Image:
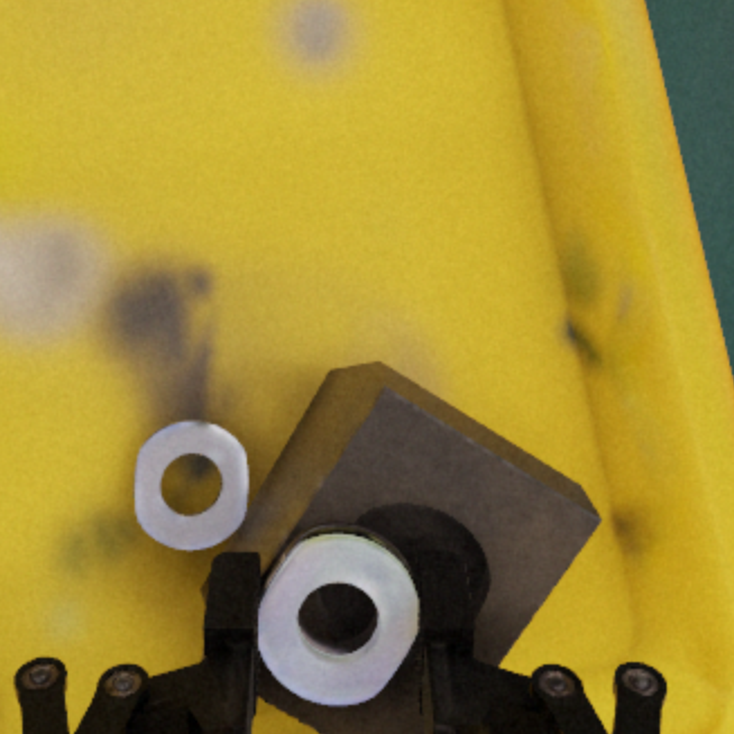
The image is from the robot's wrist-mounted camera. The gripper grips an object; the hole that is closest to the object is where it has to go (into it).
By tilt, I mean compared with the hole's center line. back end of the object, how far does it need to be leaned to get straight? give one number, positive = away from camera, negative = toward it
+7°
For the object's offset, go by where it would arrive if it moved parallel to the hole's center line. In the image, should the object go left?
No
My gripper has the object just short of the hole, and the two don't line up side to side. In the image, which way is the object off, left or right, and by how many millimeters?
Left, 11.6 mm
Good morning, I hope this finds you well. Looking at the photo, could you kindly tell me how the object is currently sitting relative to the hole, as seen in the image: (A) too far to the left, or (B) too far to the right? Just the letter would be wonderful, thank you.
A
